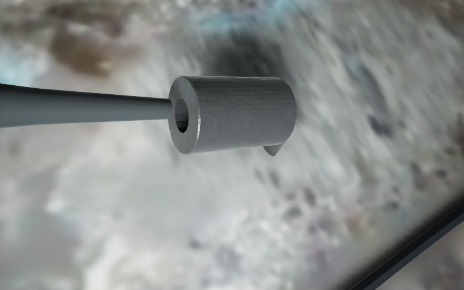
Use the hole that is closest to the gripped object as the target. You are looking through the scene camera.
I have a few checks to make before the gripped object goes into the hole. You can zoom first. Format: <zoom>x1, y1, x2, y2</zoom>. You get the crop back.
<zoom>80, 30, 230, 180</zoom>
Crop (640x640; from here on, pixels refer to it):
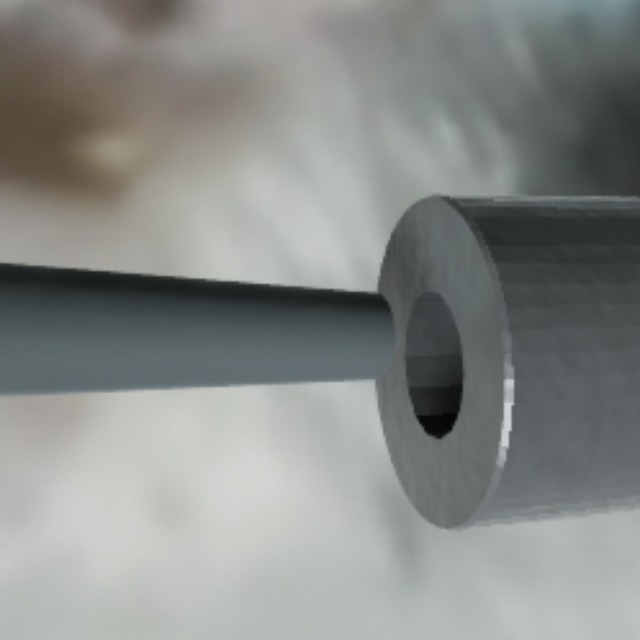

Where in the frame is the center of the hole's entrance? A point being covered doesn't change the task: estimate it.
(433, 365)

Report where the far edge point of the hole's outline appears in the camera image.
(404, 365)

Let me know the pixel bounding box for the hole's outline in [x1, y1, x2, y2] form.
[405, 291, 463, 438]

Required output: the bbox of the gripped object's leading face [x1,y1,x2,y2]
[357, 291, 395, 380]

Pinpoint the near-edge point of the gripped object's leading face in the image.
(395, 335)

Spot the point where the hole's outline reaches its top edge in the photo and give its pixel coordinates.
(428, 290)

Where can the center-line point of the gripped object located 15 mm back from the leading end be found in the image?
(205, 333)

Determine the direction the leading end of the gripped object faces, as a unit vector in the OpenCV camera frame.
[0.81, -0.04, 0.58]

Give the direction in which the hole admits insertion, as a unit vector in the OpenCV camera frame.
[0.85, -0.09, 0.51]

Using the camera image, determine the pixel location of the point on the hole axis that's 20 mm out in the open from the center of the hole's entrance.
(212, 375)

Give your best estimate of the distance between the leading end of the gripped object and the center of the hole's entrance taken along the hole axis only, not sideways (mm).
6.6

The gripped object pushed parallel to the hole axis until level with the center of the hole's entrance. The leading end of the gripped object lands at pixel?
(445, 333)

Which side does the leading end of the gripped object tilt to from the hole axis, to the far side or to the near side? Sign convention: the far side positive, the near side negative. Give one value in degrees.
+4.4

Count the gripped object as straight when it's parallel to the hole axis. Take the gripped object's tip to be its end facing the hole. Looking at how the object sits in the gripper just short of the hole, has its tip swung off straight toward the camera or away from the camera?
Its tip has swung 4.4° away from the camera.

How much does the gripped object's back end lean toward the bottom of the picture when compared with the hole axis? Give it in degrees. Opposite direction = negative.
-2.7

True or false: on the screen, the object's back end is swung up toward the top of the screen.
True

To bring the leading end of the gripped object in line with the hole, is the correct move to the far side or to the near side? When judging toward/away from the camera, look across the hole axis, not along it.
far side

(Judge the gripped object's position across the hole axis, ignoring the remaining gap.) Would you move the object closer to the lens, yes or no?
No
